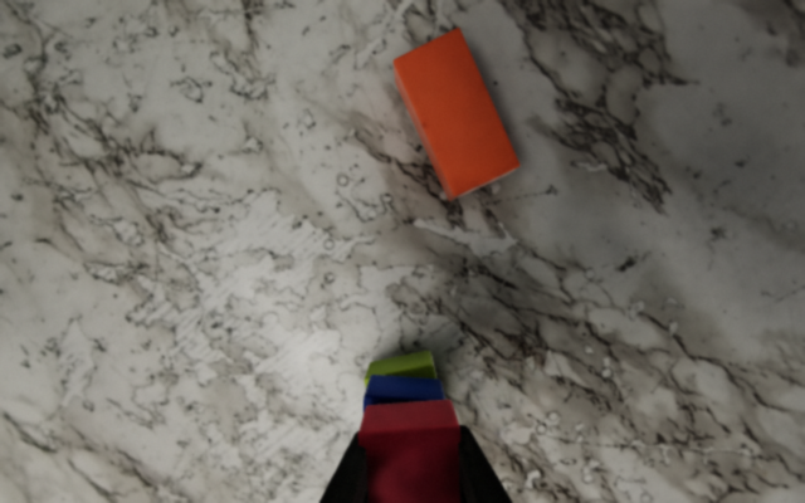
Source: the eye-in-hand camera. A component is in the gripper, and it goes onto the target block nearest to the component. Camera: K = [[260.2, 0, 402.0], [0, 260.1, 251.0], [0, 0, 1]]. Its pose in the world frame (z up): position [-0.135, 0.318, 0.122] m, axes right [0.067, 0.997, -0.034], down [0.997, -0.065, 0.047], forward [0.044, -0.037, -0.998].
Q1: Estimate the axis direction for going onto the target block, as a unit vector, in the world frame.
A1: [0.00, 0.00, -1.00]

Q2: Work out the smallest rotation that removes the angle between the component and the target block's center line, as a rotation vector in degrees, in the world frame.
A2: [1, 4, 0]

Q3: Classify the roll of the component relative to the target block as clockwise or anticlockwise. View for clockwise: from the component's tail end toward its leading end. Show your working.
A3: Across its leading end, its midline runs from [369, 446] to [455, 440]
Matched to the target block, that would run from [368, 440] to [455, 446]
So it's rolled about 8° anticlockwise
Answer: anticlockwise

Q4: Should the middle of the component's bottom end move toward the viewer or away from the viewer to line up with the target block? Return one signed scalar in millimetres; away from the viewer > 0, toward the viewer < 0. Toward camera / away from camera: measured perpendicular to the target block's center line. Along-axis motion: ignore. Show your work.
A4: Leading end at [412, 443], target block at [402, 437]
Gap along the axis ≈ 2.8 mm
Pushed straight on, it lands at [412, 437]
Its miss has a component of 0.7 px toward the viewer
Scale that way ≈ 2.67 px/mm
Offset = 0.7 / 2.67 = 0.3 mm
Answer: 0.3

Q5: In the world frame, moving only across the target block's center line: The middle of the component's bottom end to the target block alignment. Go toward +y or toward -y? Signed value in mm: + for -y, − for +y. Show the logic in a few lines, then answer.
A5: Move to the right ≈ -3.3 mm, along [0.09, 1.00, 0.00]
Move away from the viewer ≈ 0.3 mm, along [1.00, -0.09, 0.00]
y: -3.3 × 1.0 + 0.3 × -0.09 = -3.3 mm
Answer: 3.3

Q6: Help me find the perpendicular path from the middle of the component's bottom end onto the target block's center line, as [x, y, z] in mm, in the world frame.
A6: [0.0, -3.3, 0.0]

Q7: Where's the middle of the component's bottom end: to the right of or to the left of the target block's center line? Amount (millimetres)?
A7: right, 3.3 mm

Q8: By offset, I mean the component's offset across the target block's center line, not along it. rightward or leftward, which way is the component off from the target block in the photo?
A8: rightward

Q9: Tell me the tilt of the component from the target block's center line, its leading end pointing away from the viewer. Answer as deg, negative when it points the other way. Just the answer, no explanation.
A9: 4

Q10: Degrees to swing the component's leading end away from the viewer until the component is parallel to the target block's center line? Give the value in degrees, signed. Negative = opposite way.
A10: -4
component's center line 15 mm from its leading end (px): [412, 479]
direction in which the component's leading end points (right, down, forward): [0.02, 0.02, 1.00]
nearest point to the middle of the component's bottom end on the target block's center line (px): [402, 443]
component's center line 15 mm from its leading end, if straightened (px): [412, 483]
